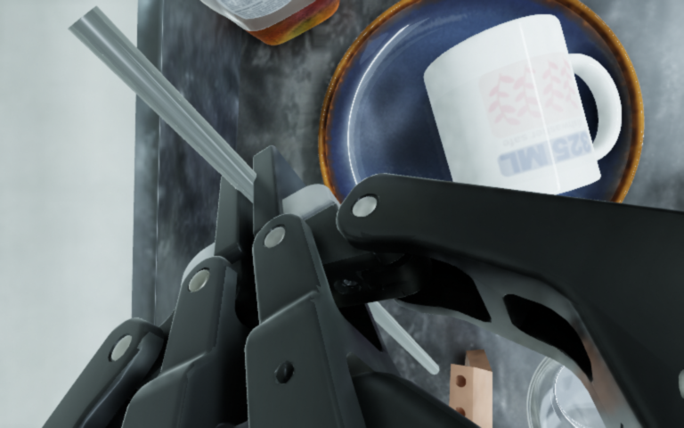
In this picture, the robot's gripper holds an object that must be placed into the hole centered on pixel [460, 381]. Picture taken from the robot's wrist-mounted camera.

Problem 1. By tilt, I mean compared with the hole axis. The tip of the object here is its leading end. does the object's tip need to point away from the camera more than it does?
no
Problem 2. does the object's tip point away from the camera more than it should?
yes
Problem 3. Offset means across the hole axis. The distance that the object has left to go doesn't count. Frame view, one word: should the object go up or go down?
down
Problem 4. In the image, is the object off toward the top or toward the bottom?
Top
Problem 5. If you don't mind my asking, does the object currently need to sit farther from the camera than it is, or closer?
closer
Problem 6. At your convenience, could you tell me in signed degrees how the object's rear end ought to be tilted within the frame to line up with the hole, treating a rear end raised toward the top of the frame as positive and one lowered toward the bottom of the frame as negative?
-12°
